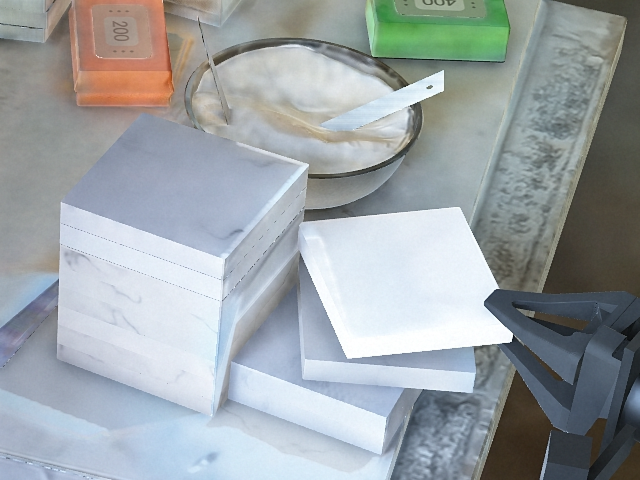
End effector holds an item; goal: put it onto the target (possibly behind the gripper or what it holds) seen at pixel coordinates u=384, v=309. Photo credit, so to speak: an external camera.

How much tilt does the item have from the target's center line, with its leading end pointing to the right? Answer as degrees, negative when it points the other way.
-1
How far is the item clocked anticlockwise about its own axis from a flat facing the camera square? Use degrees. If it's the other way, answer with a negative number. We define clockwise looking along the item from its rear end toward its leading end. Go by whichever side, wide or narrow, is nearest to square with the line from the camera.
24
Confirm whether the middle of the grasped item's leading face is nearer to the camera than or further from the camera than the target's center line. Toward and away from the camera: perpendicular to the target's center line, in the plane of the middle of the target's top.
Further
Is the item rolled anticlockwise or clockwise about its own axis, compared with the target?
Anticlockwise
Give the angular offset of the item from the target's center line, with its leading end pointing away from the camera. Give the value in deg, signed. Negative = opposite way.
4
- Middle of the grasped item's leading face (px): (402, 291)
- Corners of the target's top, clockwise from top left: (297, 250), (464, 259), (476, 372), (299, 362)
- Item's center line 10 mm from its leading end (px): (404, 278)
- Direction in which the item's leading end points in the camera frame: [-0.10, 0.75, 0.66]
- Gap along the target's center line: 13.5 mm
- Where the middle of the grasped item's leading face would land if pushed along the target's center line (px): (399, 309)
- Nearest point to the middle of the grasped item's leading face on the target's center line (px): (387, 291)
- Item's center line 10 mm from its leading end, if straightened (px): (404, 277)
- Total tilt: 4°
